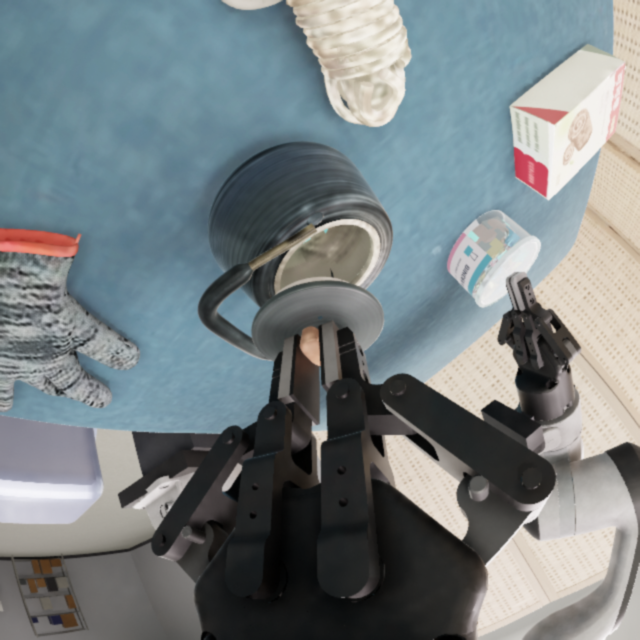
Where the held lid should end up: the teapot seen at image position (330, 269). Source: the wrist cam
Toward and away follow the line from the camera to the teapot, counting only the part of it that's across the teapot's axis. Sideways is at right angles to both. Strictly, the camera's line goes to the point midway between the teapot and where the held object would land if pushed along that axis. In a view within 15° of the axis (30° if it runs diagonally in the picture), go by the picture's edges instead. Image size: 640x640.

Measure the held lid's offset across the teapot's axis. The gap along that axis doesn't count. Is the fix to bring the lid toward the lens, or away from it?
Toward the lens, 3.4 mm.
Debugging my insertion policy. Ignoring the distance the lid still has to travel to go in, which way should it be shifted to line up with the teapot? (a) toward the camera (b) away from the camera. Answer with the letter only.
a
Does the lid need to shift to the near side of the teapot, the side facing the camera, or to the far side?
near
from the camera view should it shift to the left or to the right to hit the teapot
to the right
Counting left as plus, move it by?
-17.8 mm
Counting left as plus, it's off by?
17.8 mm
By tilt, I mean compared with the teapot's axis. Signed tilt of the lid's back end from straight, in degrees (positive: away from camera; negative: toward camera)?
-11°
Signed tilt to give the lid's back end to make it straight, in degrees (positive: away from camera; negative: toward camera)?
+11°
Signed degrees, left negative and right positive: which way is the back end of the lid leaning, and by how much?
-16°
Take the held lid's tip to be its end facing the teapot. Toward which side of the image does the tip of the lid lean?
Right
